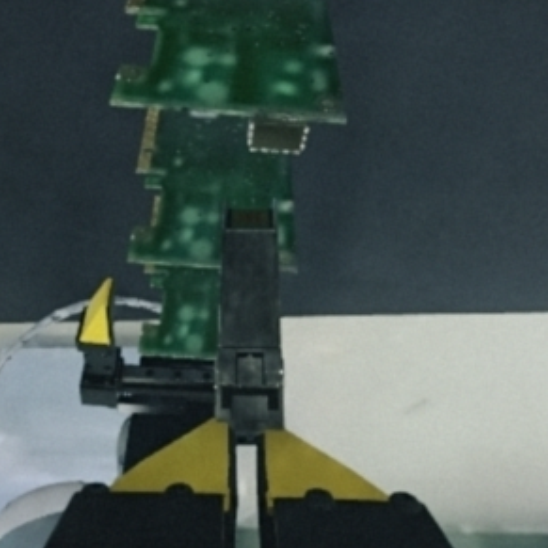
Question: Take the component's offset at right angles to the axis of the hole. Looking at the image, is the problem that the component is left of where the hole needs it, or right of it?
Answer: It's left of it.
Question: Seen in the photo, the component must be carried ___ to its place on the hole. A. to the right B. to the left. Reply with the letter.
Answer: A
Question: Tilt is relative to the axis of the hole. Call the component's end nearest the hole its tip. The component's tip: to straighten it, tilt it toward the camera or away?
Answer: Away, by 3°.
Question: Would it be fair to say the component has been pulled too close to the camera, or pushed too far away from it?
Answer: pushed
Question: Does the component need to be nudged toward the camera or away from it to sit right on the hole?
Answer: Toward it
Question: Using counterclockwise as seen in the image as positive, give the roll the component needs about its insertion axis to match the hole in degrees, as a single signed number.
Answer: -7
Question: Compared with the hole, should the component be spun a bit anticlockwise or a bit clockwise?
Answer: clockwise
